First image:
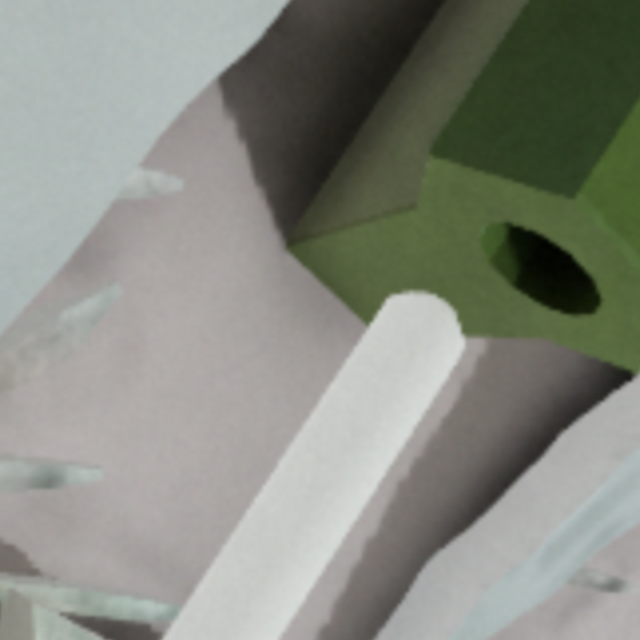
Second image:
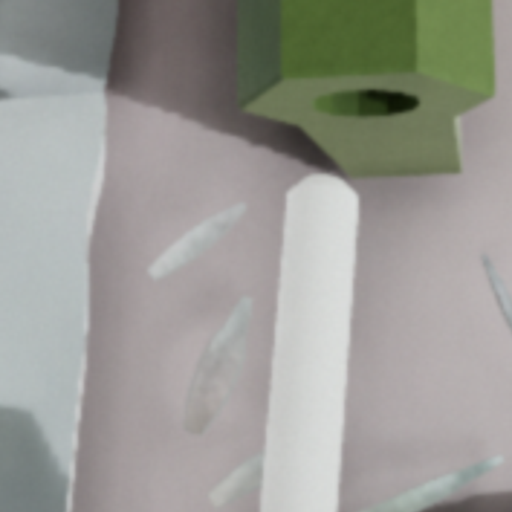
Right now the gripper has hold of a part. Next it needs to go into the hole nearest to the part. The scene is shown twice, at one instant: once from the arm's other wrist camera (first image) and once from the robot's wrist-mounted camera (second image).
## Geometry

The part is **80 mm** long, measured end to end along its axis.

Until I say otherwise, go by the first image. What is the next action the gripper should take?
Tilt the part's rear end 10° to the far side, pivoting on its leading end. Shift the part 5 mm right. Then guide it straight in.
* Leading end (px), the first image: (435, 311)
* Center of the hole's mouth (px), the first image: (539, 270)
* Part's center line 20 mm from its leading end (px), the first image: (296, 523)
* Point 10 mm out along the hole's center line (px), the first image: (467, 380)
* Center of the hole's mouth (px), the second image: (365, 103)
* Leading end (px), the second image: (324, 181)
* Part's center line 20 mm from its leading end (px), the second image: (308, 381)
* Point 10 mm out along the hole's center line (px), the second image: (367, 204)
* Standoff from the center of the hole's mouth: 7 mm
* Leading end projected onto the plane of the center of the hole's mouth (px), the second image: (323, 110)
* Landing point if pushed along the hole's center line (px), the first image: (486, 232)
